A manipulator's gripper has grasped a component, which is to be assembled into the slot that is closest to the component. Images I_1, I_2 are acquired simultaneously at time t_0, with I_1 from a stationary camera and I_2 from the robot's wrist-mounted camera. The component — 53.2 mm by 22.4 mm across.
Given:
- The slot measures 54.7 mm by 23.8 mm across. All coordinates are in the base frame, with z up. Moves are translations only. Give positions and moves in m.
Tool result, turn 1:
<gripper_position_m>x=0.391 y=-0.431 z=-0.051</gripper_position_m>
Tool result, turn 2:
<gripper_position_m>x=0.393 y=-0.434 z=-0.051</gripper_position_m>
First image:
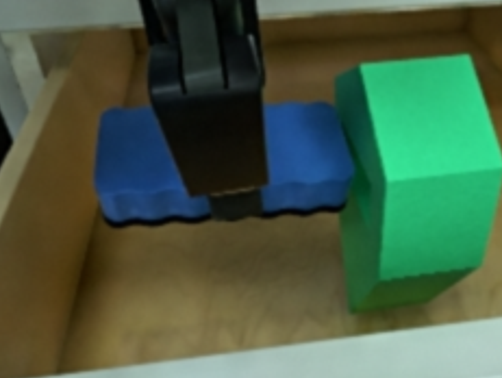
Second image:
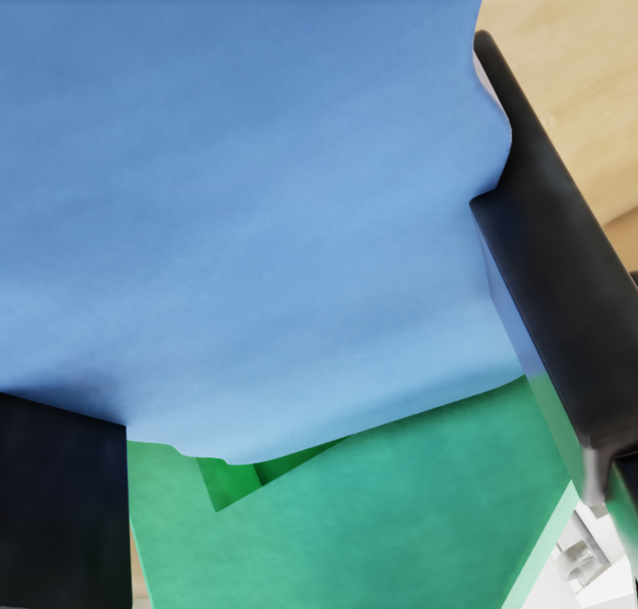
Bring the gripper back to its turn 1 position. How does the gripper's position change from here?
x=-0.002 y=0.003 z=0.000
